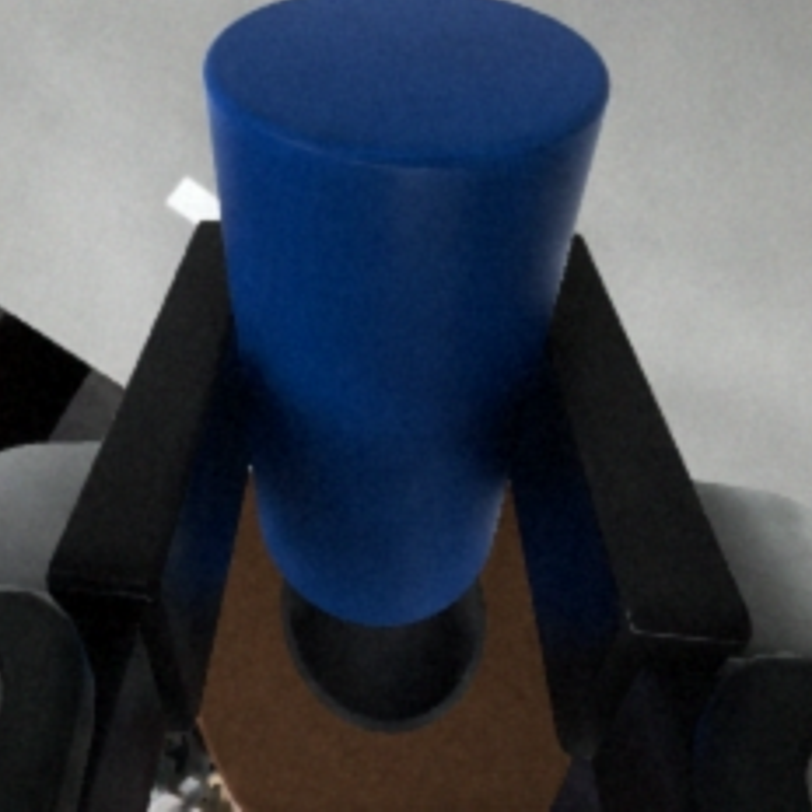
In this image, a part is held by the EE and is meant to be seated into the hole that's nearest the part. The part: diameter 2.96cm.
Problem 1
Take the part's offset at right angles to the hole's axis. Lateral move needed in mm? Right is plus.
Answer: 2.9 mm

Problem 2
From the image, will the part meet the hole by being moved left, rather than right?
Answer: No

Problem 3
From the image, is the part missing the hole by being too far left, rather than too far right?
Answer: Yes

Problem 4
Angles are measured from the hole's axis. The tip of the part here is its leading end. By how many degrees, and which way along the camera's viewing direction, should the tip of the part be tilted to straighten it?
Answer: 3° away from the camera

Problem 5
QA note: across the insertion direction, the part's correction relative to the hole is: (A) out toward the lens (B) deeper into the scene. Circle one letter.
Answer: B
